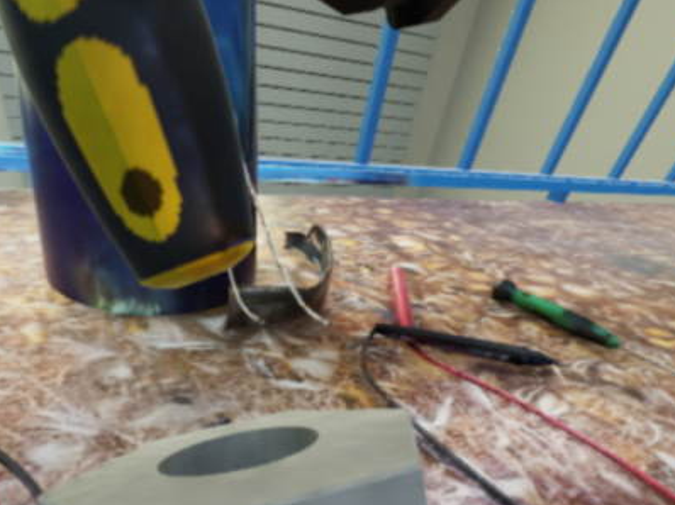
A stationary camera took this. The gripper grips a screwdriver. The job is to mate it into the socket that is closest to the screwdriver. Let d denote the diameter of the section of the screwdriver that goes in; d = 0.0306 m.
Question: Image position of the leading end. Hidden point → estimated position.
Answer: (204, 277)
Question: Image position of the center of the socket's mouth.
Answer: (238, 447)
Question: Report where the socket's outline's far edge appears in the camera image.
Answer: (235, 433)
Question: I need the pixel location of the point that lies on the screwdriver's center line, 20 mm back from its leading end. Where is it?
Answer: (162, 169)
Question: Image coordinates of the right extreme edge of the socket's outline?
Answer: (317, 431)
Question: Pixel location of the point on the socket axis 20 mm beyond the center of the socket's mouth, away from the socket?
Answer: (219, 350)
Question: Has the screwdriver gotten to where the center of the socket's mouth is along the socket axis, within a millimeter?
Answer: no
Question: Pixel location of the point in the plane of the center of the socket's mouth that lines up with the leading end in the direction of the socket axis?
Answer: (238, 444)
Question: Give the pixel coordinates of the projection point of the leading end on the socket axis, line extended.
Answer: (203, 273)
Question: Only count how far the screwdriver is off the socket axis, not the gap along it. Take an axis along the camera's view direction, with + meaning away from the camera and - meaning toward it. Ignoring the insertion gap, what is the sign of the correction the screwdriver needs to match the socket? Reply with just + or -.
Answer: -
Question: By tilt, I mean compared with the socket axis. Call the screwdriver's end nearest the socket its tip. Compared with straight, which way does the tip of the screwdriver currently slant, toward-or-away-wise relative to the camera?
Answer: Away from the camera
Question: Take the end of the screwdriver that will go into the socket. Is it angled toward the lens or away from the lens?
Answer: Away from the lens
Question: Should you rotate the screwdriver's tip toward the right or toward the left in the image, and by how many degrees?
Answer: Toward the left, 9.9°
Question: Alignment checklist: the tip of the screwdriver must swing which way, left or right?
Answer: left
